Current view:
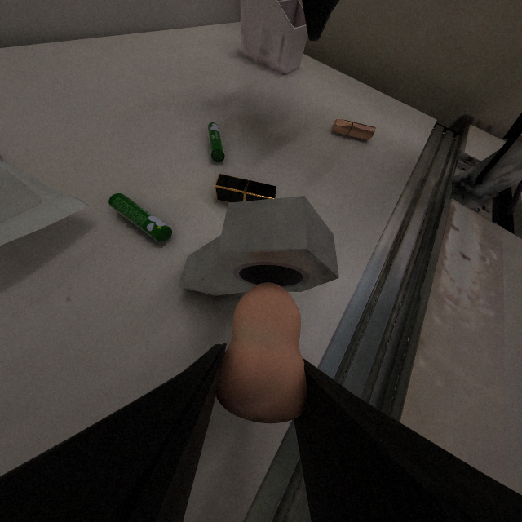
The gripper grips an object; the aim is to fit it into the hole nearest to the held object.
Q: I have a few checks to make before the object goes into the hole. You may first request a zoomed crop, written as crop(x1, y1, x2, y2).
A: crop(160, 220, 380, 440)
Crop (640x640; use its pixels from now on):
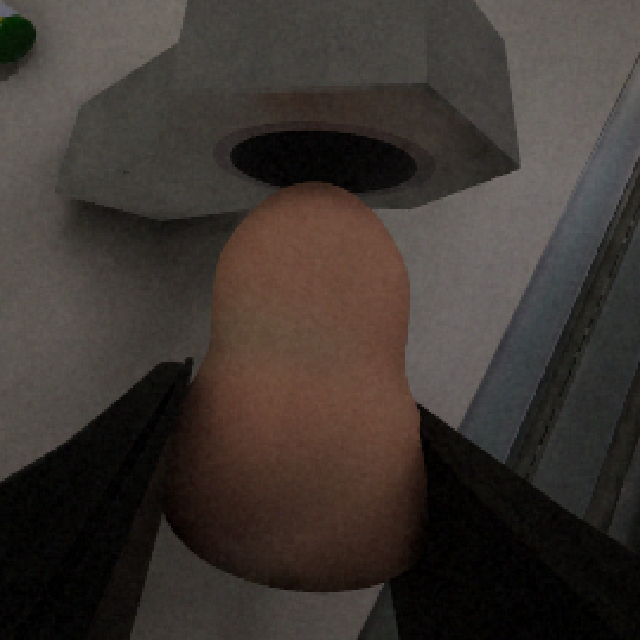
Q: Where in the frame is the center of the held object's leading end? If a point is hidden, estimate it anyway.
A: (318, 182)
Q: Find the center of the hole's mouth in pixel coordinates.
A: (321, 167)
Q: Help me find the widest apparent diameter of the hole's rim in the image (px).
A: 187 px
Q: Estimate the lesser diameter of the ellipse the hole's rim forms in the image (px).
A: 62 px
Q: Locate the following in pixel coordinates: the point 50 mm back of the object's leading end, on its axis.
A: (295, 506)
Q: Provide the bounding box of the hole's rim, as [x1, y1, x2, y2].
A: [229, 130, 416, 193]
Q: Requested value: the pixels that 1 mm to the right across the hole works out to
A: 5.0
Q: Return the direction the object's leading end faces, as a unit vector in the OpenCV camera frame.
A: [0.09, -0.90, 0.42]
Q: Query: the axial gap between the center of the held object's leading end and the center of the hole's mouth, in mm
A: 4 mm
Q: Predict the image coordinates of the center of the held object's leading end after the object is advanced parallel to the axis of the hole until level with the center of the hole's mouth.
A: (319, 164)
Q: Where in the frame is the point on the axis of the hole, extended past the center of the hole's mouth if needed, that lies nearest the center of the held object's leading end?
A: (320, 185)
